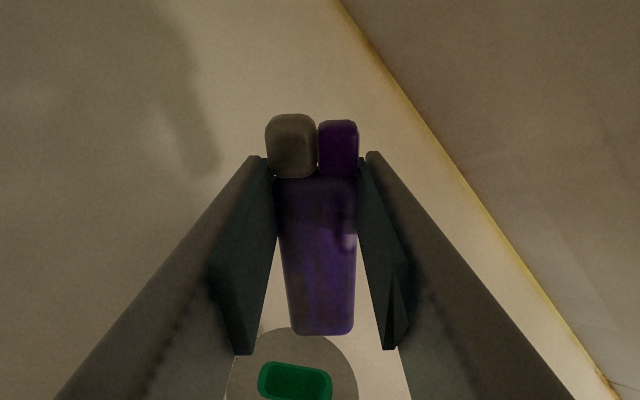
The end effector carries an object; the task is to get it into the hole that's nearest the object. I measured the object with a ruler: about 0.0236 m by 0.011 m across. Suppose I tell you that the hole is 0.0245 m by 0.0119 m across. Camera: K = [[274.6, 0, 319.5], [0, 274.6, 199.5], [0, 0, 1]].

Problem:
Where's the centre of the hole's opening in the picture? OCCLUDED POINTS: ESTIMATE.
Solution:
[295, 383]

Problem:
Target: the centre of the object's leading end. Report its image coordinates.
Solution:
[322, 327]

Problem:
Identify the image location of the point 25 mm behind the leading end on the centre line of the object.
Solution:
[320, 280]

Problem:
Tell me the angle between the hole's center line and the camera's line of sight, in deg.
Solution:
31.3

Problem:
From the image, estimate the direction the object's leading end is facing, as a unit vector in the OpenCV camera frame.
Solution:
[0.04, 0.86, 0.51]

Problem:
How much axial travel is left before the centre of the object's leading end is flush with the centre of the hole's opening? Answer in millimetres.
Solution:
23.1 mm

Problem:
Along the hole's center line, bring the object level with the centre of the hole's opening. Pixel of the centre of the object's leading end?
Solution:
[310, 365]

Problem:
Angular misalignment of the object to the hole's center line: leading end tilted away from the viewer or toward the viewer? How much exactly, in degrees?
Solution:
8.2° away

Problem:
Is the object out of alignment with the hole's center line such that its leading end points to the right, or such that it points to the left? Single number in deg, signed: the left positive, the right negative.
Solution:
-12.8

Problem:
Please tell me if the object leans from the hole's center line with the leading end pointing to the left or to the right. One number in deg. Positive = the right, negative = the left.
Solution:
12.8

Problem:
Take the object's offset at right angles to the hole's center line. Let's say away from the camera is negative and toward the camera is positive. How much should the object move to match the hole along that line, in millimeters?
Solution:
+9.1 mm

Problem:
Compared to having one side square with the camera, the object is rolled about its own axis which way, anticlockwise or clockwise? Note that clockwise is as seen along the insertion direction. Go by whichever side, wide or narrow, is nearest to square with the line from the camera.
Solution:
Clockwise

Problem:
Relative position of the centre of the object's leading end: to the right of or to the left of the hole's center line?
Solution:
Right

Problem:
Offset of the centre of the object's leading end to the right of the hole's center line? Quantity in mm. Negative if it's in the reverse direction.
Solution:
3.4

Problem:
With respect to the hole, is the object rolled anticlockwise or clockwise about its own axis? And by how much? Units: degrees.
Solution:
2.8° anticlockwise

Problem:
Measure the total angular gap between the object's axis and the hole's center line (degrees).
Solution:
15.2
